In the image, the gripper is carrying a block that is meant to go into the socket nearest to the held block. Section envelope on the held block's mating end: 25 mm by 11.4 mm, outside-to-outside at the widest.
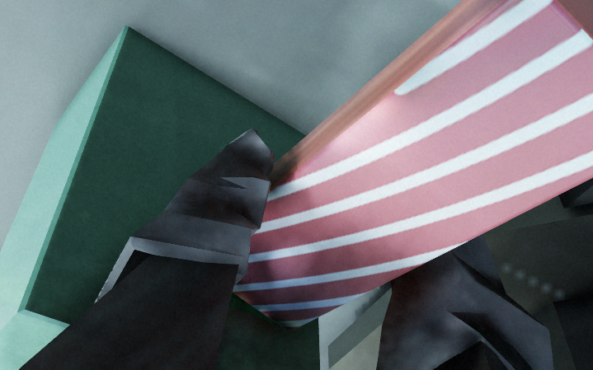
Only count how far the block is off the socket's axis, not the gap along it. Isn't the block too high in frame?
No
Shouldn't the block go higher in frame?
Yes
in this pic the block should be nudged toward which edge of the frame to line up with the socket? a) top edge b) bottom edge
a
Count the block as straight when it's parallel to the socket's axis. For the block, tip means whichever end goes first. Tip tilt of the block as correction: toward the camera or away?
As correction, the tip should be tilted 8.4° toward the camera.
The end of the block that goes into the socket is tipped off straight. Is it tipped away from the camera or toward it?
away
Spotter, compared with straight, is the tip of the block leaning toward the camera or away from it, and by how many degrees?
Away from the camera, 8.4°
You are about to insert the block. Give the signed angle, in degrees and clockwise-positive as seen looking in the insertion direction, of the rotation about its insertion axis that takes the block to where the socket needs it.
-15.5°
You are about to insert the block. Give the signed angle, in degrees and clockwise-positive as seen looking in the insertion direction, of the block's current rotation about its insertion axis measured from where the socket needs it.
+15.5°
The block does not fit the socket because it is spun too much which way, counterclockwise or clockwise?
clockwise
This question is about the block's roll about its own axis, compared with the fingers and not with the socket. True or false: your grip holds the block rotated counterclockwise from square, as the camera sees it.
False
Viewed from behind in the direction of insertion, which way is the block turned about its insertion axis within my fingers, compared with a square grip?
Clockwise
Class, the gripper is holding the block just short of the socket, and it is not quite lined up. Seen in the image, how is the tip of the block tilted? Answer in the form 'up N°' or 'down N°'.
up 1.8°
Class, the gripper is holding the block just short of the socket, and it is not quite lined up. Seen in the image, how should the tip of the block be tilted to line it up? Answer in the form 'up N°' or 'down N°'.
down 1.8°
